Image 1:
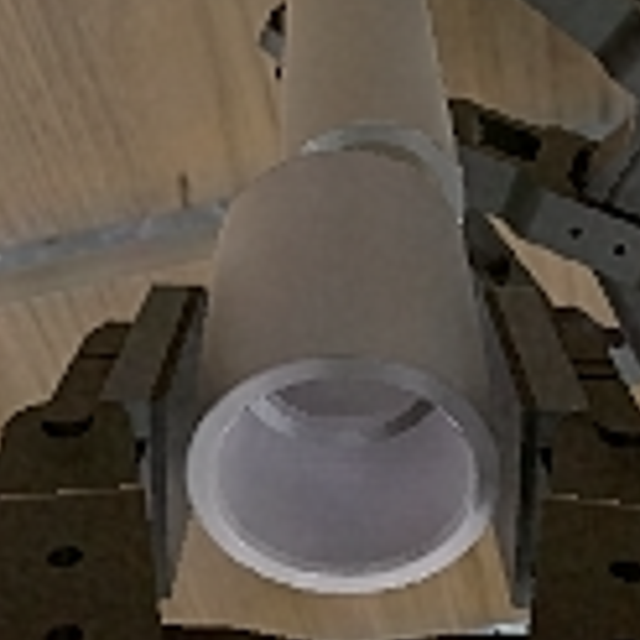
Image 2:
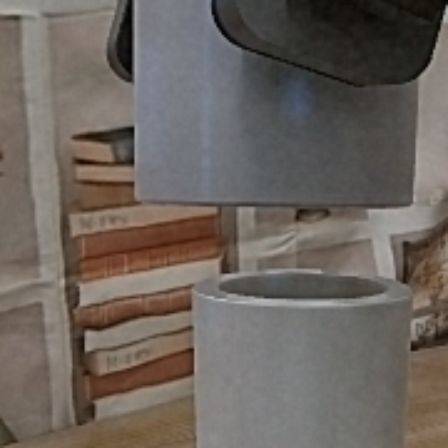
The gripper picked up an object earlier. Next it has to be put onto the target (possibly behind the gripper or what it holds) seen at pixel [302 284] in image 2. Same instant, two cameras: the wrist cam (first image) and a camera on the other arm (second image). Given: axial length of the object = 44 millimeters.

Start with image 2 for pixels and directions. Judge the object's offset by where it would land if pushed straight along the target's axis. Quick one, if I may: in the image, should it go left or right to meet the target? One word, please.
right
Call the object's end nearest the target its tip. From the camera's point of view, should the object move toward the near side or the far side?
Toward the near side.
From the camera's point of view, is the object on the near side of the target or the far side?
The far side.
